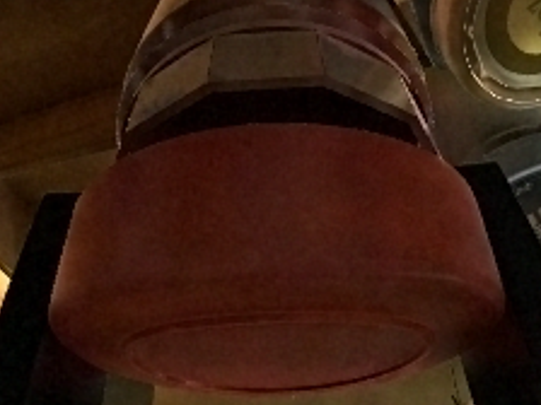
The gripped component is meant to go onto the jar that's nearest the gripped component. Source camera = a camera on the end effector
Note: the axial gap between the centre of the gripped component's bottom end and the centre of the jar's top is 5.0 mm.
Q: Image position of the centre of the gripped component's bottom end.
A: (276, 259)

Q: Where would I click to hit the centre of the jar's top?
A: (278, 221)

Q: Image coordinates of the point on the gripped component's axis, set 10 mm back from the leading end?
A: (279, 328)

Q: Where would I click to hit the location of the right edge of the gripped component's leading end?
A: (467, 244)

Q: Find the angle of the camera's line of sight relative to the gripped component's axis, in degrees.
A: 63.6°

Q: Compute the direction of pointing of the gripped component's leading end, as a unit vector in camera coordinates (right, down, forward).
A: [-0.03, -0.71, 0.70]

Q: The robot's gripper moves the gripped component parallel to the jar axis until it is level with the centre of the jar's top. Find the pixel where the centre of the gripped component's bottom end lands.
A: (275, 231)

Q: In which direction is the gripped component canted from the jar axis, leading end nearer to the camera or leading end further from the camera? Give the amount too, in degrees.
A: Nearer, 8.2°

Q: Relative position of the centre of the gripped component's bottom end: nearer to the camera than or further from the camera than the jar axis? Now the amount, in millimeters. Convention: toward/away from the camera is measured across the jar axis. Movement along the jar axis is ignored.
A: Further, 2.2 mm
